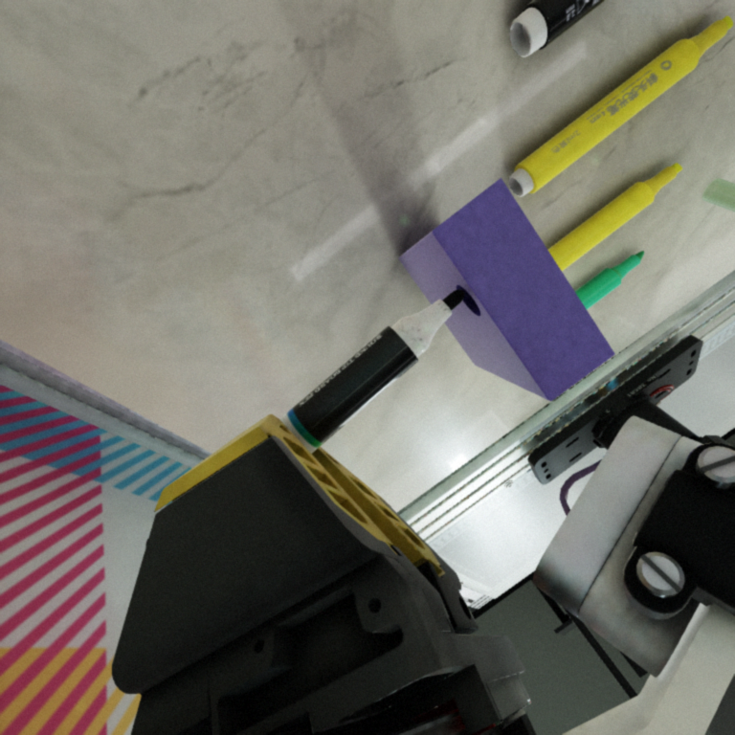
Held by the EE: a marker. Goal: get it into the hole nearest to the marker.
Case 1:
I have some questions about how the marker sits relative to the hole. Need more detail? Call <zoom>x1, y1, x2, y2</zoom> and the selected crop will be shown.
<zoom>370, 220, 520, 370</zoom>
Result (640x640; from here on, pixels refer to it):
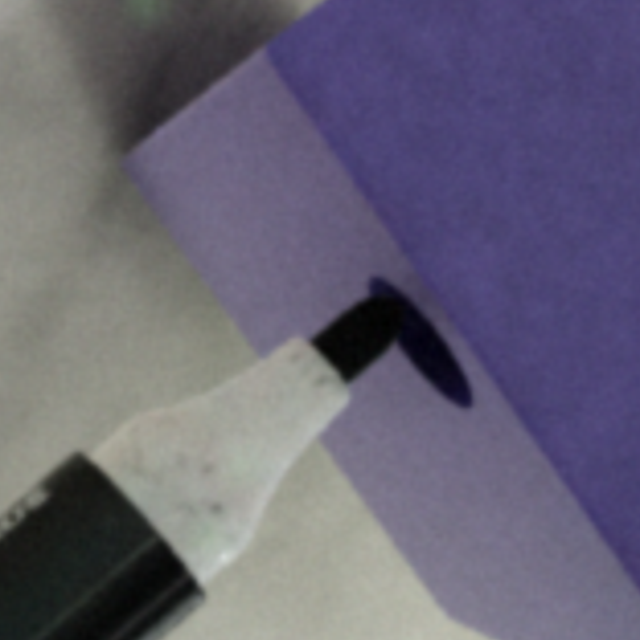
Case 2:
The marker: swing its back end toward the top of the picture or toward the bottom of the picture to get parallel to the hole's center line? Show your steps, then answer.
Leading end at [399, 302]
30 mm back along its center line: [101, 558]
If it were straight, that would be at [85, 538]
The difference has a component of 24.9 px toward the bottom of the picture
At about 12.95 px/mm, that's 24.9 / 12.95 = 1.9 mm
Its back end leans asin(1.9 / 30) = 4° that way, so its leading end points toward the top of the picture
=> up
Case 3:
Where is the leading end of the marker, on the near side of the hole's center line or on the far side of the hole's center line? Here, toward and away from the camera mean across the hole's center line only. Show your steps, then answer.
Leading end at [399, 302], hole at [420, 342]
Gap along the axis ≈ 1.0 mm
Pushed straight in, it lands at [409, 294]
Its miss has a component of 21.3 px to the near side
Scale that way ≈ 3.13 px/mm
Offset = 21.3 / 3.13 = 6.8 mm
=> near side
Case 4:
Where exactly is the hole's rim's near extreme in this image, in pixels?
[437, 331]
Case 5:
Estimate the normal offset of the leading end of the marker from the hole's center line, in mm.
7.7
